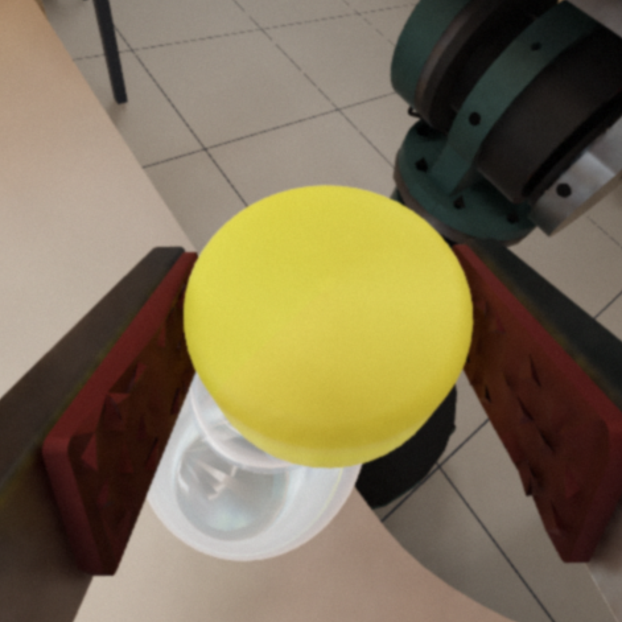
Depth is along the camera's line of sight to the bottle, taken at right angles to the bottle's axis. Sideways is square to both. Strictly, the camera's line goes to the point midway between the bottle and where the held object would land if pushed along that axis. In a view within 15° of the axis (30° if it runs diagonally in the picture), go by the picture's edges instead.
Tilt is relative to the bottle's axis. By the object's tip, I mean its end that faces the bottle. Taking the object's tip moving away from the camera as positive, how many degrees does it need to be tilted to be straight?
-6°

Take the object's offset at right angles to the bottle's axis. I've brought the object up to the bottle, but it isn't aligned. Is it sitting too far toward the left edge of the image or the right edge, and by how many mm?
The right edge, 5.4 mm

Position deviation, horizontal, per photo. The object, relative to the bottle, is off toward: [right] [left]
Right

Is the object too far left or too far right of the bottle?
right

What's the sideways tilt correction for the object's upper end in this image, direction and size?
Right, 11°

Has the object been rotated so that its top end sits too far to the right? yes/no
no

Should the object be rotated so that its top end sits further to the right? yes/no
yes
